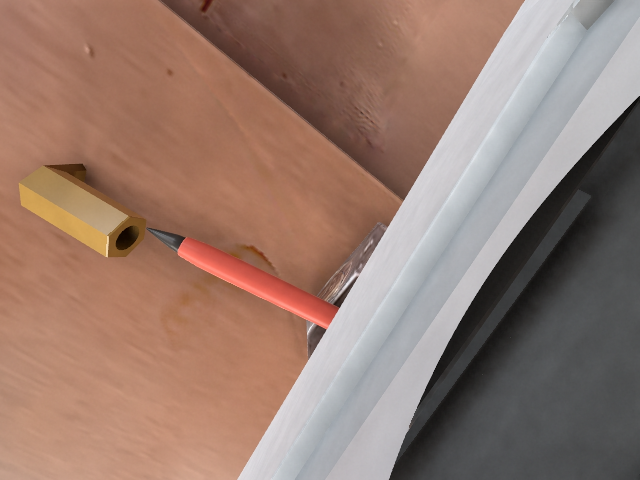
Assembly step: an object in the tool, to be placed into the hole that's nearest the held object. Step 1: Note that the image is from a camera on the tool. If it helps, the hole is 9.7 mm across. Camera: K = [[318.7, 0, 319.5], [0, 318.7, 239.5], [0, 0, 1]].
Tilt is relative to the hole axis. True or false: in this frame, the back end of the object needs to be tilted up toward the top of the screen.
False

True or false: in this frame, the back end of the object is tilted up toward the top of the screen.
True

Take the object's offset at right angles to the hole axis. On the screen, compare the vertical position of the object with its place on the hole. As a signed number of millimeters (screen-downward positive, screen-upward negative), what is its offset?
-6.0 mm

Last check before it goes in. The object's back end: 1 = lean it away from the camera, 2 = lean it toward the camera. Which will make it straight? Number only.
2

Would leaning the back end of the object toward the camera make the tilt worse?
No

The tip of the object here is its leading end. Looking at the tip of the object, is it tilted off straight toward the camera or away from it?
Toward
